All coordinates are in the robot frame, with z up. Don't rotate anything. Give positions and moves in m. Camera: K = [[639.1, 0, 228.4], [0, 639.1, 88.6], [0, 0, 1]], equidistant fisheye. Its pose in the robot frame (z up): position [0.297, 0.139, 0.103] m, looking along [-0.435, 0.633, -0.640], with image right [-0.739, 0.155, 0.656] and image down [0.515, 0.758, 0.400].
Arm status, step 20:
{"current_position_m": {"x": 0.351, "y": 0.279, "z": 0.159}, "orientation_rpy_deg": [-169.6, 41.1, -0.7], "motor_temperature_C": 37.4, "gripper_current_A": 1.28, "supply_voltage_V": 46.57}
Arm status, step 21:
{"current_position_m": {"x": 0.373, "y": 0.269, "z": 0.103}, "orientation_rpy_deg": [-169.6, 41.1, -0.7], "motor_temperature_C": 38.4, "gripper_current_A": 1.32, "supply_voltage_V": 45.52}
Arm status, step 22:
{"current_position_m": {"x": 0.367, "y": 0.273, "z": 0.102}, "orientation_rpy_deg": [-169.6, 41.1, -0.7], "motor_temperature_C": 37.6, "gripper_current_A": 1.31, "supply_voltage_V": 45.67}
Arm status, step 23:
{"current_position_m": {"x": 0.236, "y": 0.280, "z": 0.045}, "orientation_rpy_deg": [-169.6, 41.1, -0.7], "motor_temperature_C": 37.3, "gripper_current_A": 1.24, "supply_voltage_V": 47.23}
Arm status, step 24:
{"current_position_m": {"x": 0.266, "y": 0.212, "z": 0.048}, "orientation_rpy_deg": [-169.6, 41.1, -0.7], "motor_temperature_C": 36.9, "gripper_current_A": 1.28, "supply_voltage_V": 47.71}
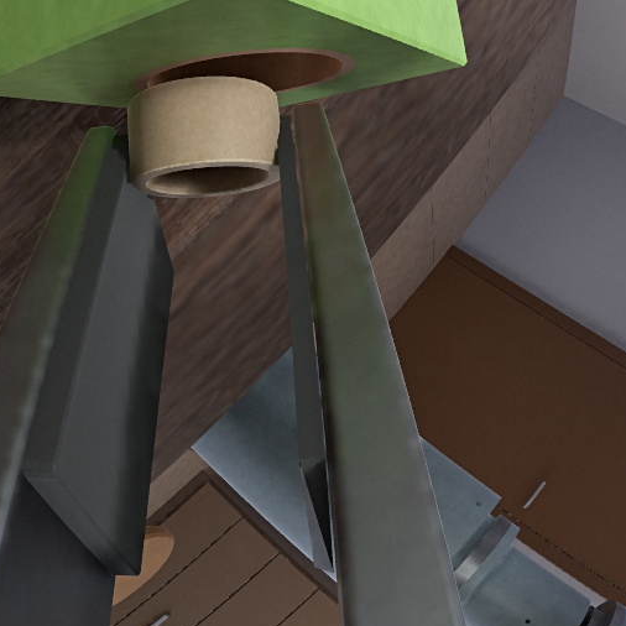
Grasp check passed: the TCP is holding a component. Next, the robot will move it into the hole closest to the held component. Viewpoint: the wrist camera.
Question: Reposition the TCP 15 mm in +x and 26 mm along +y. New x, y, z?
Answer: {"x": 0.281, "y": 0.238, "z": 0.048}
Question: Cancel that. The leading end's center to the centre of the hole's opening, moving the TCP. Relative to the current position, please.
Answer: {"x": -0.005, "y": -0.004, "z": 0.005}
